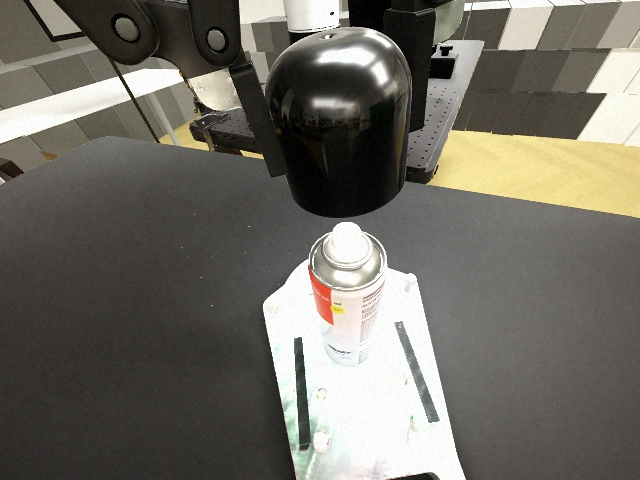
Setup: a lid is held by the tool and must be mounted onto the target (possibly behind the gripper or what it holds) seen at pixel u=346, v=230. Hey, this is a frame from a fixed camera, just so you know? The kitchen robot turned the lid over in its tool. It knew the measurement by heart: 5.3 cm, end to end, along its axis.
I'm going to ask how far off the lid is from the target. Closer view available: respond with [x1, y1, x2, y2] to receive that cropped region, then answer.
[200, 0, 460, 260]
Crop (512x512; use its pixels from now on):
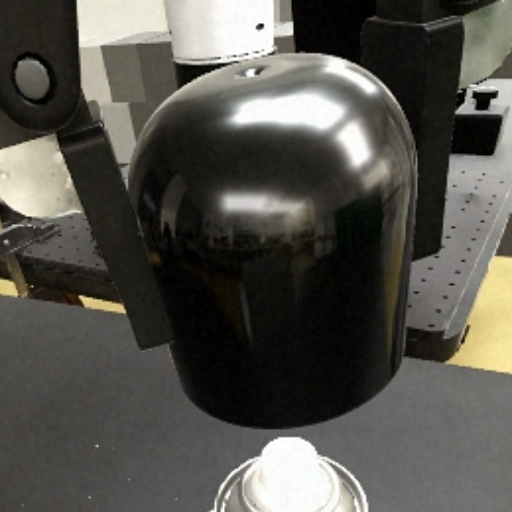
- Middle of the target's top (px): [288, 454]
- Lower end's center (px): [286, 348]
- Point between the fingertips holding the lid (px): [276, 295]
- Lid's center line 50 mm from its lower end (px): [254, 93]
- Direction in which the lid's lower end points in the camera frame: [0.18, 0.63, 0.76]
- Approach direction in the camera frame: [0.09, 0.68, 0.73]
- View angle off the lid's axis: 53°
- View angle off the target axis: 45°
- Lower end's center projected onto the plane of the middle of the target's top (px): [288, 460]
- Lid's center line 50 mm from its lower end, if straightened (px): [282, 84]
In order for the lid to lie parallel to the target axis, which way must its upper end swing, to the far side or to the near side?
Far side
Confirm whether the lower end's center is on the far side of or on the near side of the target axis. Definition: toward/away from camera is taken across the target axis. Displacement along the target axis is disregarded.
Near side
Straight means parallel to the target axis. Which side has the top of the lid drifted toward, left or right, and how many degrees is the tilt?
Left, 5°
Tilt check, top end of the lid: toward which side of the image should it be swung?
Right
